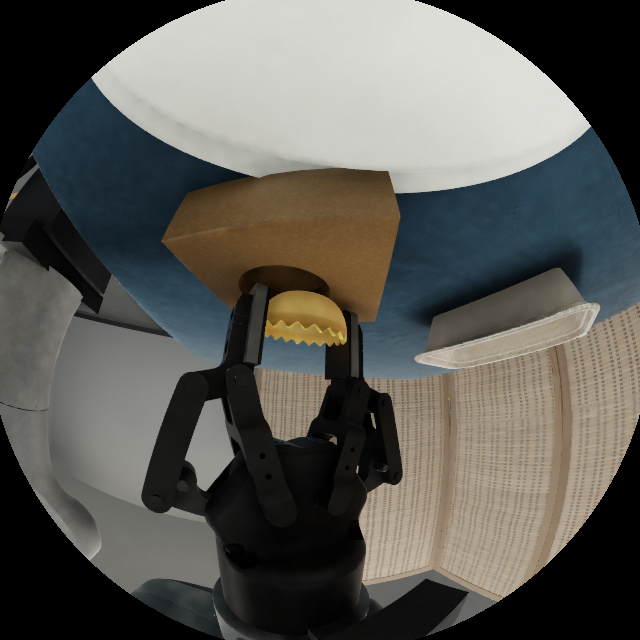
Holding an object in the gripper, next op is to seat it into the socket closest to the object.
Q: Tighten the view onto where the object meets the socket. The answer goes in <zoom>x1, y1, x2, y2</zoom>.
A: <zoom>160, 160, 410, 410</zoom>
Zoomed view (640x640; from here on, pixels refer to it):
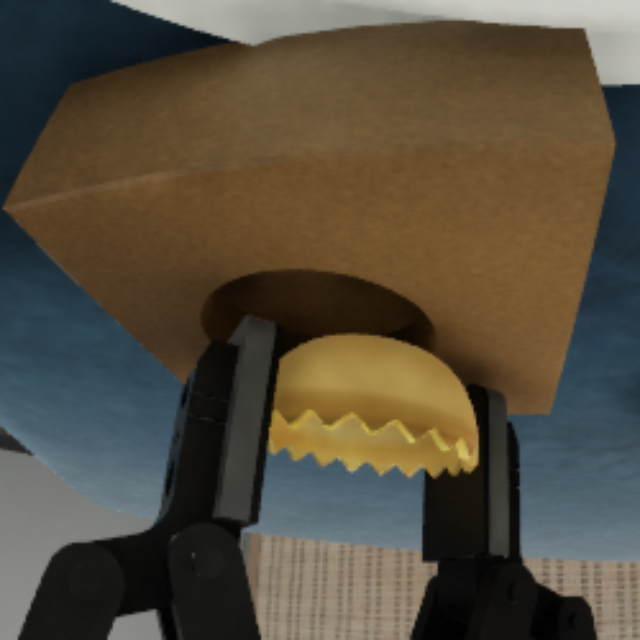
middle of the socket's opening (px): (317, 337)
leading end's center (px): (373, 355)
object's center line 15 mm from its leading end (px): (363, 425)
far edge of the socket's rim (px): (317, 384)
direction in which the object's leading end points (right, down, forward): [0.11, -0.96, 0.26]
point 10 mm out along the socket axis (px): (311, 381)
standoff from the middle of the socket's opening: 2 mm
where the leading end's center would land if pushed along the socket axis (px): (374, 346)

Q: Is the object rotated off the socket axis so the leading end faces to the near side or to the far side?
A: near side

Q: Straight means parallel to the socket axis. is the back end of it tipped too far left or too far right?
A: left

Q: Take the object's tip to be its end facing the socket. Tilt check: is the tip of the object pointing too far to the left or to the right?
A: right
